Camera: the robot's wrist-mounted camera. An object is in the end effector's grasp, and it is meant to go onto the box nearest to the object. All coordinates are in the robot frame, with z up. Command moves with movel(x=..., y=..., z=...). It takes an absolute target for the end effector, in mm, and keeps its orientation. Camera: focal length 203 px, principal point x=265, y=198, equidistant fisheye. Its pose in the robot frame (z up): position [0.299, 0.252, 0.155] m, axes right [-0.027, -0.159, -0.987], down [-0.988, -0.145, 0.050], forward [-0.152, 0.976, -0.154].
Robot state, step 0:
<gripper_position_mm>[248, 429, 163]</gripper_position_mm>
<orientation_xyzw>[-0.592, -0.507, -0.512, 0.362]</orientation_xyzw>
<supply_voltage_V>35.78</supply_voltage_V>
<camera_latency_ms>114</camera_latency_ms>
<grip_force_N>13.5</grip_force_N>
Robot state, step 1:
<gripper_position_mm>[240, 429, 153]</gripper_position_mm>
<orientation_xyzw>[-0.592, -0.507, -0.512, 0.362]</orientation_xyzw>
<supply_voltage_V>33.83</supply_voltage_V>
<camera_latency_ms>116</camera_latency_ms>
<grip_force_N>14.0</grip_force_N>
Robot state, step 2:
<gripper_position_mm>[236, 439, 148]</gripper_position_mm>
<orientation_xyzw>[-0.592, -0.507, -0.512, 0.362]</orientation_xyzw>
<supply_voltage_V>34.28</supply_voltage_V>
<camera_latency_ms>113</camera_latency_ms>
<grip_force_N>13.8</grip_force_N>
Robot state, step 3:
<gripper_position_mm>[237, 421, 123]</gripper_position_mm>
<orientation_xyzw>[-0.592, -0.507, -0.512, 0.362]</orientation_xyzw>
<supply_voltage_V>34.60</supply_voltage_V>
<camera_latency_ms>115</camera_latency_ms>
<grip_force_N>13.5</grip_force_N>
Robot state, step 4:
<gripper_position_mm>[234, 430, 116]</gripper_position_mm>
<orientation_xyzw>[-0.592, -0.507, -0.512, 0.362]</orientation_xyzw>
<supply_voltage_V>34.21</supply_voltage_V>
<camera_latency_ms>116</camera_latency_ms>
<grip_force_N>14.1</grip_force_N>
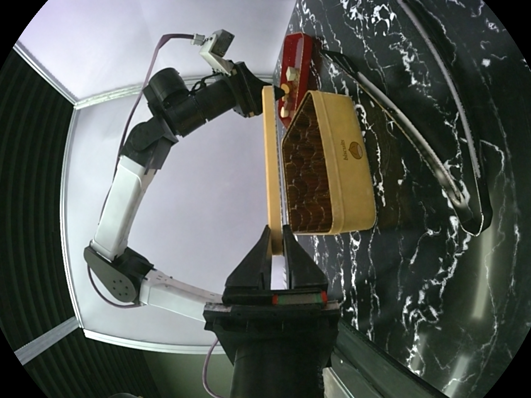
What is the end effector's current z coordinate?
116 mm
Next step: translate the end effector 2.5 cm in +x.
movel(x=259, y=430, z=116)
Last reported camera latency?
116 ms
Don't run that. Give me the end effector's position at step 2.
[236, 439, 148]
